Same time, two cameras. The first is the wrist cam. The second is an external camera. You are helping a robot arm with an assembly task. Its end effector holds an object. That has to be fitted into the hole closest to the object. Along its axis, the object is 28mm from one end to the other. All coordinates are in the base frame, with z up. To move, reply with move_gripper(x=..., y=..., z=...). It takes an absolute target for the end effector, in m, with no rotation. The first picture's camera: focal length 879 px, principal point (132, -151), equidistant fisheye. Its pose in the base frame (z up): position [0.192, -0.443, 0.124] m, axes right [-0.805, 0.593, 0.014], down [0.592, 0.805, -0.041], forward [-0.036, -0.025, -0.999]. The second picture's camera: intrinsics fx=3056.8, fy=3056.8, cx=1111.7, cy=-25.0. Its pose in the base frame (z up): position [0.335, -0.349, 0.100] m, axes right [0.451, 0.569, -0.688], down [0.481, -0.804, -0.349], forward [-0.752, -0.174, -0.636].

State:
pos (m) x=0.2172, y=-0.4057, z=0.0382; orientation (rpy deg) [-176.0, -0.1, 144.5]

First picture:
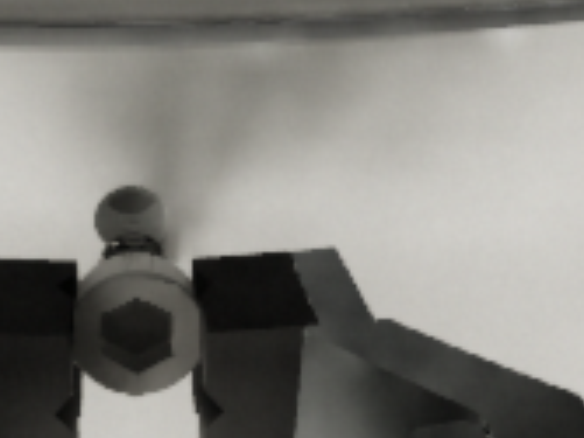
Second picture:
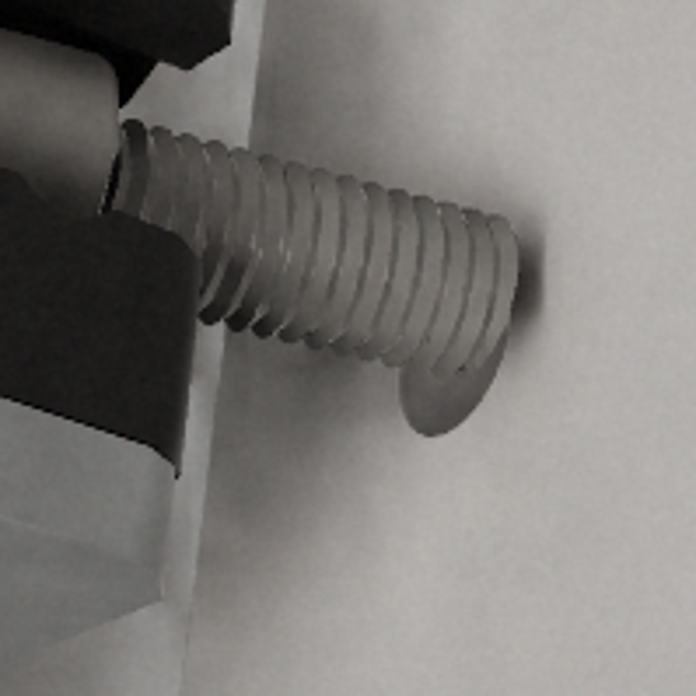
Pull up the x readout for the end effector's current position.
0.2172

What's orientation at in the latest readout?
[-176.0, -0.1, 144.5]

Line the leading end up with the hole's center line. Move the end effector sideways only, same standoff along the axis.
move_gripper(x=0.2143, y=-0.4099, z=0.0382)
